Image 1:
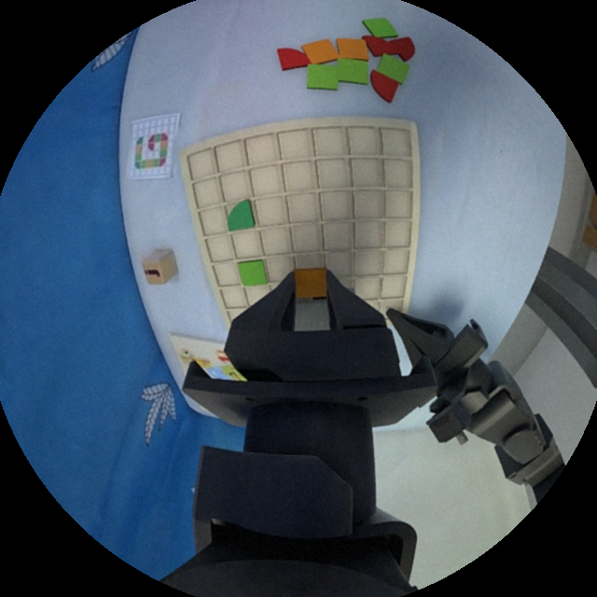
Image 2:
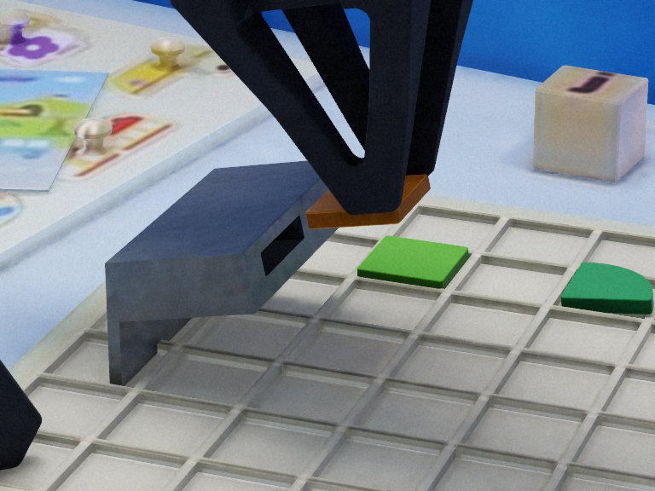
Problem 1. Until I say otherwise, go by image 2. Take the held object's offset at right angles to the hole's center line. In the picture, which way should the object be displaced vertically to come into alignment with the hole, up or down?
Down
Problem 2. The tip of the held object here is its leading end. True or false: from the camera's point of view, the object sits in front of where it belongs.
False
